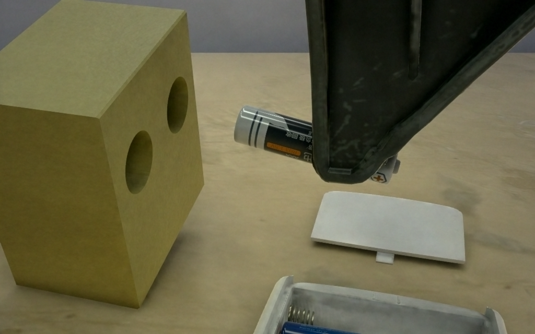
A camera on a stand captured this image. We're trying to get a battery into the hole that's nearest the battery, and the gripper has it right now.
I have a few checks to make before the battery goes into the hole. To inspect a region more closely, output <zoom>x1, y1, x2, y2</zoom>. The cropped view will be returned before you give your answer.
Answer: <zoom>130, 0, 360, 230</zoom>
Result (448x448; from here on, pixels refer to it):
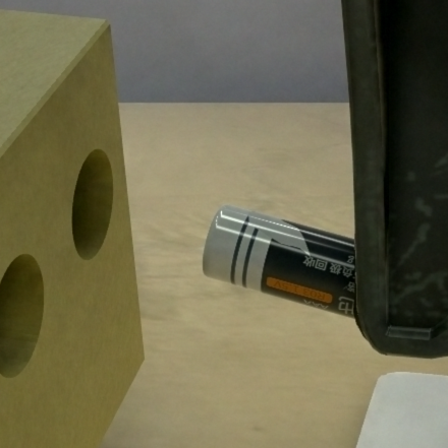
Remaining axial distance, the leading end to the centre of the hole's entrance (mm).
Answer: 17 mm
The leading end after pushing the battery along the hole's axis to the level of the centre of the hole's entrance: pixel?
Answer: [94, 223]
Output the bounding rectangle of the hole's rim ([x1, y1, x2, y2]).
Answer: [71, 148, 113, 260]
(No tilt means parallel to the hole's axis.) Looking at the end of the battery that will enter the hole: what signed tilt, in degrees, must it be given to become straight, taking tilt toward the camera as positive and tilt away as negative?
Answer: -2°
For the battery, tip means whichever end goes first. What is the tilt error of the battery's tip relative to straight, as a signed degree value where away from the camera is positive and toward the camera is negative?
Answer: -2°
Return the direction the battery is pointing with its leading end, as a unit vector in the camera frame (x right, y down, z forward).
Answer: [-0.95, -0.27, 0.16]
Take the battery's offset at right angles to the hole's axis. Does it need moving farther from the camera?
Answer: No.
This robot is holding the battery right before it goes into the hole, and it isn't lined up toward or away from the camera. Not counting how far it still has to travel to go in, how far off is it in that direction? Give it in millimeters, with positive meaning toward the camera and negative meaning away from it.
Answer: -1 mm
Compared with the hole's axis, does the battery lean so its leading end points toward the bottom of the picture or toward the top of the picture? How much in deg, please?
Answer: up, 8 deg
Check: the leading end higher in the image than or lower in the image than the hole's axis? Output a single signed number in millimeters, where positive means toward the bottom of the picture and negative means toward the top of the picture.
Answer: 3
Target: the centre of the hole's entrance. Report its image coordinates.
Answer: [93, 204]
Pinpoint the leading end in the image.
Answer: [212, 239]
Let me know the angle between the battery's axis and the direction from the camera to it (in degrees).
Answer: 77 deg
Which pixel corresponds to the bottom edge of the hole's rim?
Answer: [86, 260]
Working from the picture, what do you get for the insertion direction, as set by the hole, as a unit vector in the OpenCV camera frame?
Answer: [-0.97, -0.14, 0.21]
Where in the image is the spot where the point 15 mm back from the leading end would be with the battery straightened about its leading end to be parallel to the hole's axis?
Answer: [319, 253]
